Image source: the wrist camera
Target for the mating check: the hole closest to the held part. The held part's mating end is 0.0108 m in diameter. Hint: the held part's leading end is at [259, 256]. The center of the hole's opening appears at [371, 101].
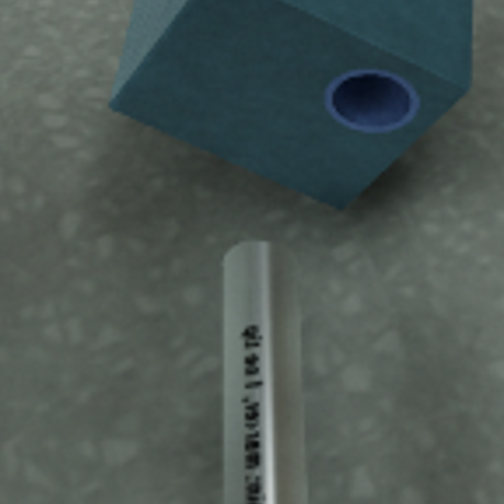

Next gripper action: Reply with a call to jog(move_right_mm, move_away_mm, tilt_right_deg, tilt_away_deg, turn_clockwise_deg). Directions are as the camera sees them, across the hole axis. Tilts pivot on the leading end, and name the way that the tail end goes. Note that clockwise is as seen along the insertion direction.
jog(14.1, 0.4, -8, 0, 0)
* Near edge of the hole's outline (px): [375, 74]
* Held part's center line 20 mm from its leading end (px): [262, 378]
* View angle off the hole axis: 48°
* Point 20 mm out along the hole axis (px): [362, 199]
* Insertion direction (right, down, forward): [0.12, -0.73, 0.67]
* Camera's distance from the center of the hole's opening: 22.9 cm
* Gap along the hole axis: 33.0 mm
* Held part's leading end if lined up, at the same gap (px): [356, 270]
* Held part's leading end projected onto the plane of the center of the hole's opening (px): [284, 89]
